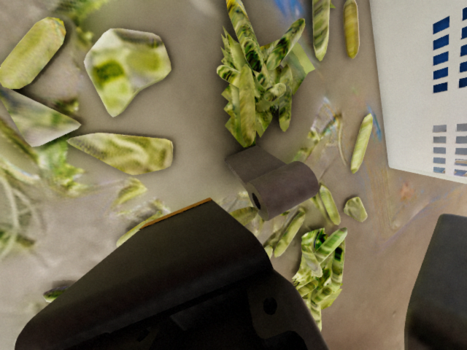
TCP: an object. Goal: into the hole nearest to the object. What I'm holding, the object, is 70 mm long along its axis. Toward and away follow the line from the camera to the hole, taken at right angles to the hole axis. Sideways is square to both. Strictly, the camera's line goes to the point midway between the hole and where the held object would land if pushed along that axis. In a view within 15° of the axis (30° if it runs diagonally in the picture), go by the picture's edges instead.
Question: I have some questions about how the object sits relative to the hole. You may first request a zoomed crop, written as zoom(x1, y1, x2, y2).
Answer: zoom(180, 170, 280, 270)
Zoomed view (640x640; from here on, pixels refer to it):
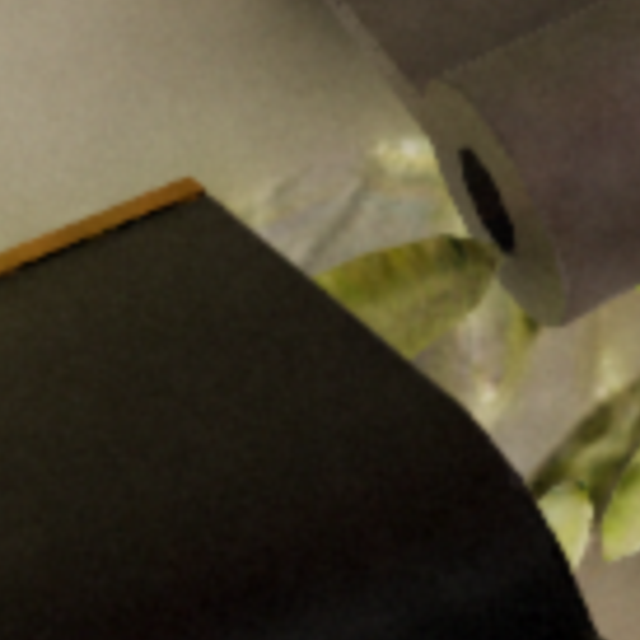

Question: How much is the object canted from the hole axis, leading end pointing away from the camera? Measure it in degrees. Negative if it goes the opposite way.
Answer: -5
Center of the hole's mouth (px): (487, 202)
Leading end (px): (499, 250)
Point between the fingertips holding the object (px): (196, 374)
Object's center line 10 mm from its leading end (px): (420, 289)
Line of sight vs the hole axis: 75°
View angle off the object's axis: 80°
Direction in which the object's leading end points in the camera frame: [0.91, -0.40, 0.12]
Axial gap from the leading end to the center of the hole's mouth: 1.2 mm
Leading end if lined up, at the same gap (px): (478, 206)
